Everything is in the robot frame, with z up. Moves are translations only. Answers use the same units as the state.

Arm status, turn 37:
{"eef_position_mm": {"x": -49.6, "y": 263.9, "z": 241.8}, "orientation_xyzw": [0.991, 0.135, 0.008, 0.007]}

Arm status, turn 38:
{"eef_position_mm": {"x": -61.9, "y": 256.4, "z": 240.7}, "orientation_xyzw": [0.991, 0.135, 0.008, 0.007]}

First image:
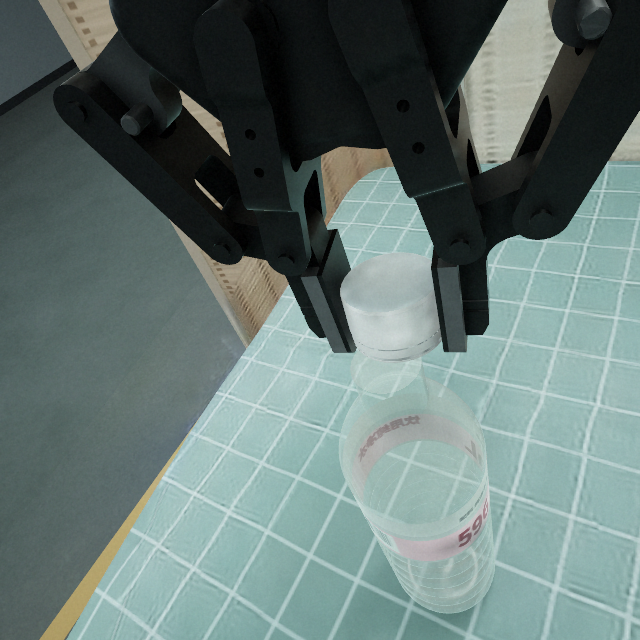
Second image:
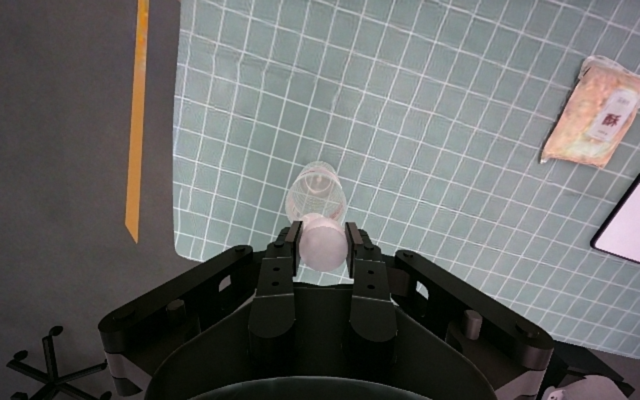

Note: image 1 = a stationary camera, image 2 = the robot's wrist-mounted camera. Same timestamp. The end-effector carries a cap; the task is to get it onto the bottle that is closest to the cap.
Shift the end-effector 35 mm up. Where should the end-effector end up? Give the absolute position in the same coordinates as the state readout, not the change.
{"x": -61.9, "y": 256.4, "z": 275.7}
